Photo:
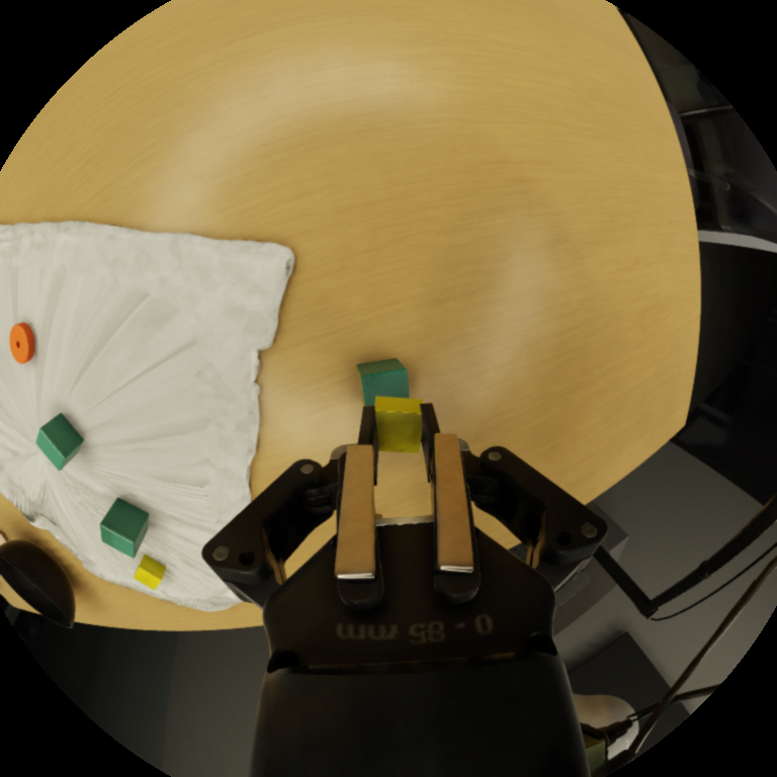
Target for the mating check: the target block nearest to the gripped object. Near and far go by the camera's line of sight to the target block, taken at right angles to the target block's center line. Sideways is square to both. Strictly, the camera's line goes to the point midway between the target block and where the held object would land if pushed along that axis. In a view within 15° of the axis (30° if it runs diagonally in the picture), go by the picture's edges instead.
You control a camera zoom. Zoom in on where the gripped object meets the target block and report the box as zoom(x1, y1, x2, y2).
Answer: zoom(340, 330, 460, 450)
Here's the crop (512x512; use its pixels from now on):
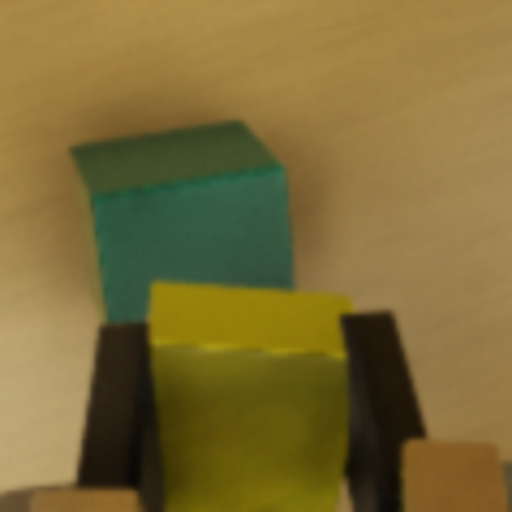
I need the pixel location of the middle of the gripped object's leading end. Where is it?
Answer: [241, 372]
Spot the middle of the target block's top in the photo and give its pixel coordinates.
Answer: [198, 267]
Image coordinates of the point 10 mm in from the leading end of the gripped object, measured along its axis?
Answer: [245, 416]
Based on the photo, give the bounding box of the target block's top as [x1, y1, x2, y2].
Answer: [89, 163, 300, 368]
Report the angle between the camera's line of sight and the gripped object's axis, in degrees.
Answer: 33 degrees
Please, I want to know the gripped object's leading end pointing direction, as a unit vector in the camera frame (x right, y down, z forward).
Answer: [-0.03, -0.47, 0.88]
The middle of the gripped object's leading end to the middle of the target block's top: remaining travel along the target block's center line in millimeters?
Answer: 26.8 mm
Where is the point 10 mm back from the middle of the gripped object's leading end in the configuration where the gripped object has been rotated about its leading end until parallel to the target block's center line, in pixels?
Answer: [260, 406]
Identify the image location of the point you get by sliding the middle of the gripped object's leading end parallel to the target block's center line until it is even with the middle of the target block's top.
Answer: [199, 295]
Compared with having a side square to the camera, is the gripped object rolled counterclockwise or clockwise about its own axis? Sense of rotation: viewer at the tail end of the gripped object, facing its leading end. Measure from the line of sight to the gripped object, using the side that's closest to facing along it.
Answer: Clockwise
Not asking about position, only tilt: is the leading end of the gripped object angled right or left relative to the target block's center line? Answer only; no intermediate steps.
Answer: Right
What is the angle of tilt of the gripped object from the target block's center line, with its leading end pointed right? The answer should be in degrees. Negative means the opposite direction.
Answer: +13
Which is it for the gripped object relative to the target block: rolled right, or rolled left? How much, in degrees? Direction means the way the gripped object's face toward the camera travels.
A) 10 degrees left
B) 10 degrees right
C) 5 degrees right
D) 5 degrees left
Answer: B
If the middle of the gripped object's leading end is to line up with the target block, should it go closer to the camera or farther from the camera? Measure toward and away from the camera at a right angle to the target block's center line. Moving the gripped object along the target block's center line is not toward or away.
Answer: Closer
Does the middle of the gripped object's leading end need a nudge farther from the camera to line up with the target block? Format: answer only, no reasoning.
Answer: No
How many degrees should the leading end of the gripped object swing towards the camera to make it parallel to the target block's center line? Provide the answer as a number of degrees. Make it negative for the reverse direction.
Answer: -2
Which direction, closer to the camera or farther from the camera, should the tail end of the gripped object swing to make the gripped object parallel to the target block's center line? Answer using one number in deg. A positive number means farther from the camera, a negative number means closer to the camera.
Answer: -2
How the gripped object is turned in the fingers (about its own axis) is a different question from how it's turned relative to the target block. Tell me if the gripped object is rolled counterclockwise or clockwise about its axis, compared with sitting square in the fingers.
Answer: Clockwise
